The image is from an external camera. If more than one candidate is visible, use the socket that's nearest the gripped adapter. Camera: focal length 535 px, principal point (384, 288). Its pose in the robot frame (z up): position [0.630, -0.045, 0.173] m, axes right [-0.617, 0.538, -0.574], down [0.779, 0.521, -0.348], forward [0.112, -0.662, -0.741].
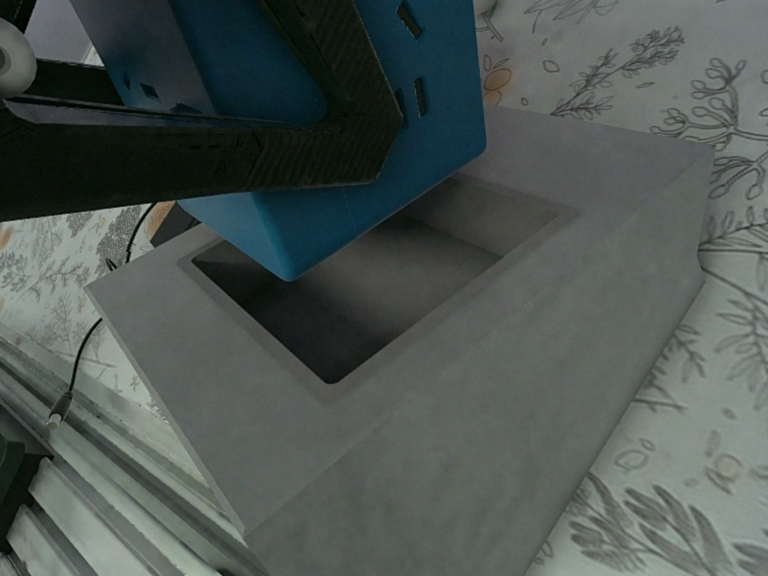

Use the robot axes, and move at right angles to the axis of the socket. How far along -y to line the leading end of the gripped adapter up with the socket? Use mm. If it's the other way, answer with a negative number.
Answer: -19.8

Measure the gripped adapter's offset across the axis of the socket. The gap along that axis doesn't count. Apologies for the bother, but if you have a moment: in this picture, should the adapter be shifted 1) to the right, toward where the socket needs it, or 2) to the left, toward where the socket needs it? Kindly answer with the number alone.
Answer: 1

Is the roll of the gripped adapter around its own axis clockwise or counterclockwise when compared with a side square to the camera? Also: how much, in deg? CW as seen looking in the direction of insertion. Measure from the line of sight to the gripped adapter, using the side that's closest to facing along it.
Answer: counterclockwise, 28°

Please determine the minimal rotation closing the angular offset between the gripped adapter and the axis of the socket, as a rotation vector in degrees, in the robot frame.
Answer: [1, -1, 1]

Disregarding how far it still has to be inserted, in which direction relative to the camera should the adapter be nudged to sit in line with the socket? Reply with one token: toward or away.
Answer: toward

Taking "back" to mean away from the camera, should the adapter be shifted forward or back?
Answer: forward

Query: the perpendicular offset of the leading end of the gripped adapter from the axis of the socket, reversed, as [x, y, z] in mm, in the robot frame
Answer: [0.9, 19.8, 3.1]

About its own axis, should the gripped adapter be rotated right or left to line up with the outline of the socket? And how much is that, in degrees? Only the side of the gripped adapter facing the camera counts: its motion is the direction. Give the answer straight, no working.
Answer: left, 1°

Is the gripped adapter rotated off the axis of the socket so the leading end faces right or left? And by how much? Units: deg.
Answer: 0°

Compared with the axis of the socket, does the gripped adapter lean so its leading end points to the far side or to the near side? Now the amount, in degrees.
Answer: far side, 1°

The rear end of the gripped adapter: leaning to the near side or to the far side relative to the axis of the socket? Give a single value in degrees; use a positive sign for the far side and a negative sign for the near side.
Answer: -1

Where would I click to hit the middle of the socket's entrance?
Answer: (360, 238)

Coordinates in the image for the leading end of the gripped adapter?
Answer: (325, 185)

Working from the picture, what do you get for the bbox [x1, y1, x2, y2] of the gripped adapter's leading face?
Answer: [181, 119, 484, 289]

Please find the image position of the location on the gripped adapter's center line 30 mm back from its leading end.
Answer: (287, 67)

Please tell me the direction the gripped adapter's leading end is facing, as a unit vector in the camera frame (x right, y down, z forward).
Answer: [0.21, 0.75, 0.63]

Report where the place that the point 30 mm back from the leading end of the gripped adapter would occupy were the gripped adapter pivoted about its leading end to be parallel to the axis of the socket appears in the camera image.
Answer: (288, 66)

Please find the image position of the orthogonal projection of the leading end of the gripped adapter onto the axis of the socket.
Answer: (354, 216)

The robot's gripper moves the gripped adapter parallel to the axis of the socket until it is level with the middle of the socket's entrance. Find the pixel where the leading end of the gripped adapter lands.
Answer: (331, 206)
